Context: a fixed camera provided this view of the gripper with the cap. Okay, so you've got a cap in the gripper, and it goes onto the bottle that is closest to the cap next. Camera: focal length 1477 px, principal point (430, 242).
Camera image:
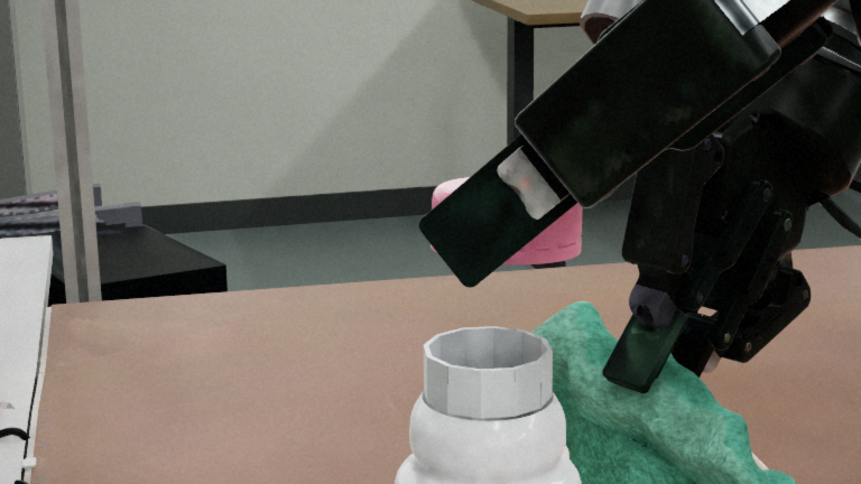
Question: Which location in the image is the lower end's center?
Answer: (505, 247)
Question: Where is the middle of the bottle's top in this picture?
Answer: (487, 347)
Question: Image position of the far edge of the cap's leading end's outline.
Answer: (505, 232)
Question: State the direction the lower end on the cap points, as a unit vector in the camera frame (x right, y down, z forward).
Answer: [-0.02, 0.98, 0.21]
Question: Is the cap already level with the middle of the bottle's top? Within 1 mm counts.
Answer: No
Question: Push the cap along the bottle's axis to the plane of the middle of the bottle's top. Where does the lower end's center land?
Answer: (505, 337)
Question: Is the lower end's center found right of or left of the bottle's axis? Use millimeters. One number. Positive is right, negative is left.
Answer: +5
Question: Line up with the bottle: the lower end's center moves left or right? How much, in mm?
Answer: Left, 5 mm
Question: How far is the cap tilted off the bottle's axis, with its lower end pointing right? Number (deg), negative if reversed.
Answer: -2
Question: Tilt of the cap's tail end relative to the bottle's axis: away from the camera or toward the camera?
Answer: Away
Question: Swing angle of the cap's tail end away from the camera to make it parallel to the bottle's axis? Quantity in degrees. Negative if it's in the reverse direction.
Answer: -4
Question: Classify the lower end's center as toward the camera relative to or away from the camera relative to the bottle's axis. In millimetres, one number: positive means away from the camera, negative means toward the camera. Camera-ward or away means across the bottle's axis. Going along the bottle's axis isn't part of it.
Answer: +8
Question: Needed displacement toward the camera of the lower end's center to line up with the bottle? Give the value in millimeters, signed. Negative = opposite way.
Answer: +8
